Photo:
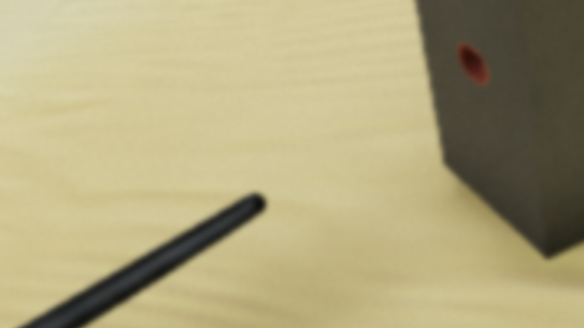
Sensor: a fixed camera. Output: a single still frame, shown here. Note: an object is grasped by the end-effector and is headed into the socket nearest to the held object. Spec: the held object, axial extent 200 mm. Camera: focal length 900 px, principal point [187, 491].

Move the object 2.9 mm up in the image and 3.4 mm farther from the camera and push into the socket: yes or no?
No. Tilt the object's back end 3 deg up in the image, pivoting on its leading end. Then make that move, and push it straight in.
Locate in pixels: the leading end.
[264, 198]
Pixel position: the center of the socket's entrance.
[472, 64]
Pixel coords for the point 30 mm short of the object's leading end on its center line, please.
[82, 306]
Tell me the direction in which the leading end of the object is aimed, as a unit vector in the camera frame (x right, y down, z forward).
[0.87, -0.49, -0.11]
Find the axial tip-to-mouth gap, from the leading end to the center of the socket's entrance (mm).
34.5 mm
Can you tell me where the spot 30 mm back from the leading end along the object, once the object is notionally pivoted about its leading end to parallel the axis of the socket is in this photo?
[77, 296]
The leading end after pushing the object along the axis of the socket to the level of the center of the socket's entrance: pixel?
[489, 79]
